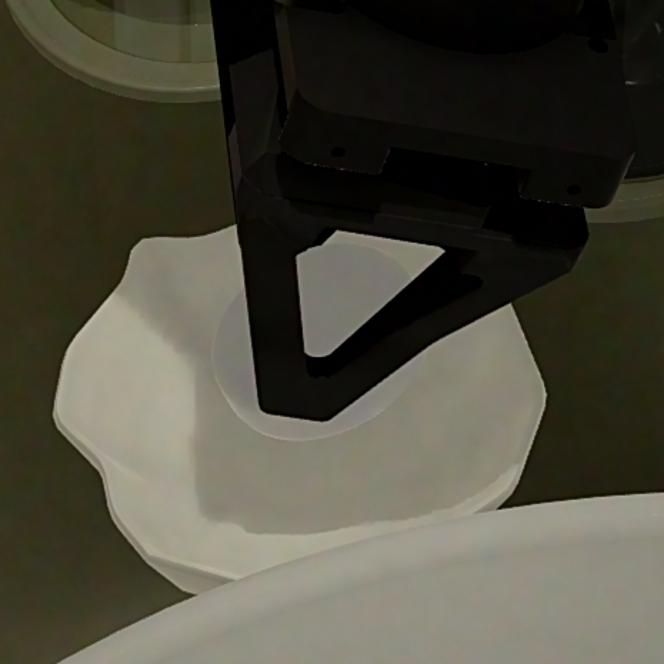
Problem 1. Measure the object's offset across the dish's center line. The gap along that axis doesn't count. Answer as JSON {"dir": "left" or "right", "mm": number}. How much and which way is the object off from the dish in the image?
{"dir": "right", "mm": 7}
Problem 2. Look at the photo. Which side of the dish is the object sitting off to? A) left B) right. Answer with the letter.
B
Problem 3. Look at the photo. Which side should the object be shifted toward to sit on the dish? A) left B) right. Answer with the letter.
A
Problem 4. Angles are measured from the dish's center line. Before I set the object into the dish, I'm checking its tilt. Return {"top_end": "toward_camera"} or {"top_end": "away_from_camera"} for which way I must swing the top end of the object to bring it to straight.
{"top_end": "toward_camera"}
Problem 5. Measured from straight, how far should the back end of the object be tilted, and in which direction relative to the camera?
6°, toward the camera
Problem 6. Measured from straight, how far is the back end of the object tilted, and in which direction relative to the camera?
6°, away from the camera
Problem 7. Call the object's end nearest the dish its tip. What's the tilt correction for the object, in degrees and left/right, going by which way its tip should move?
21° left
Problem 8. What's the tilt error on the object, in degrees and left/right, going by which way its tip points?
21° right
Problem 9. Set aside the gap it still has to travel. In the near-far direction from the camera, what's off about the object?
It's too near the camera.
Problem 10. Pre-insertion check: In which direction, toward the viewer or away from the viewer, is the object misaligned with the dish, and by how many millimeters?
Toward the viewer, 2 mm
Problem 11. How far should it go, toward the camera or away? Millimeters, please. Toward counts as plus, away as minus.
-2 mm
